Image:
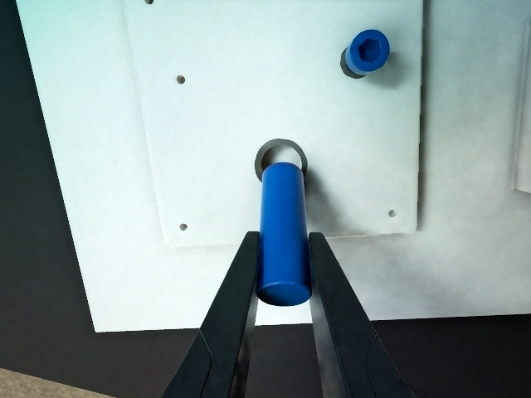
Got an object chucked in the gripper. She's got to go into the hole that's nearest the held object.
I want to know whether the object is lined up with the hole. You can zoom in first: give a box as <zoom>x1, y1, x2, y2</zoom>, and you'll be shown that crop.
<zoom>120, 60, 390, 330</zoom>
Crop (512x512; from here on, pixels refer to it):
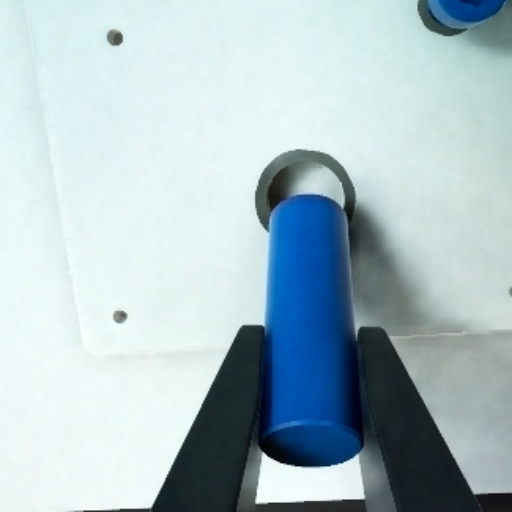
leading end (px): [308, 221]
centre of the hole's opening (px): [305, 200]
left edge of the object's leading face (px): [269, 221]
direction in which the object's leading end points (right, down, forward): [0.03, -0.74, 0.67]
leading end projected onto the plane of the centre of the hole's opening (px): [308, 215]
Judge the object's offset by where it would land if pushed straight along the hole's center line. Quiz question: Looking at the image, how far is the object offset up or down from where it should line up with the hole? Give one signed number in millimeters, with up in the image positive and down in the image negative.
-3 mm
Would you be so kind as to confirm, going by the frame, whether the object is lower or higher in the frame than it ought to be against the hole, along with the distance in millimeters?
Lower, 3 mm
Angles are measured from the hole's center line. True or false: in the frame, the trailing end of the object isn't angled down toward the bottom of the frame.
False
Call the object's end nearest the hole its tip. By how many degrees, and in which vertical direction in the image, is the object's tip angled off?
35° up
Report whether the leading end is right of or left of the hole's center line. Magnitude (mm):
right, 1 mm
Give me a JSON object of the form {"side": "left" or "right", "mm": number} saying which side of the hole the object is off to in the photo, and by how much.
{"side": "right", "mm": 1}
